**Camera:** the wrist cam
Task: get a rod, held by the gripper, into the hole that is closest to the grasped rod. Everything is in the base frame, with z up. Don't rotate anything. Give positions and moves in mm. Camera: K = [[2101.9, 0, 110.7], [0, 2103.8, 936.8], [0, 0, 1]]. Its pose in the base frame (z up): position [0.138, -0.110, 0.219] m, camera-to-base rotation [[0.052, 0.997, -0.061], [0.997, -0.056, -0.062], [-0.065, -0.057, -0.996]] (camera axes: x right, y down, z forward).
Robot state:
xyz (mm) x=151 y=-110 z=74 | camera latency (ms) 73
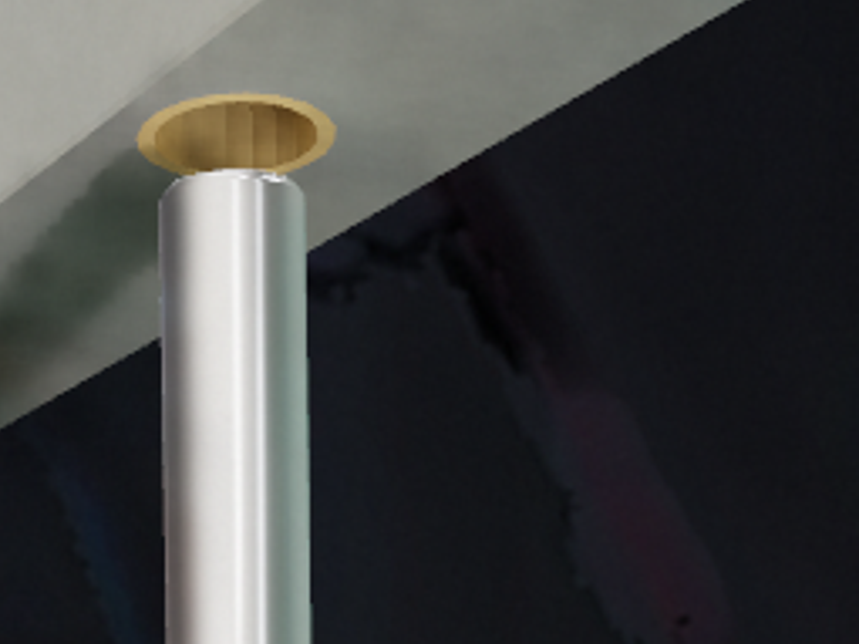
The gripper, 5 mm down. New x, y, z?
x=151 y=-110 z=69

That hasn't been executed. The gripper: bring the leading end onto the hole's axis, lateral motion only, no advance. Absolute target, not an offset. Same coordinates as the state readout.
x=151 y=-110 z=71
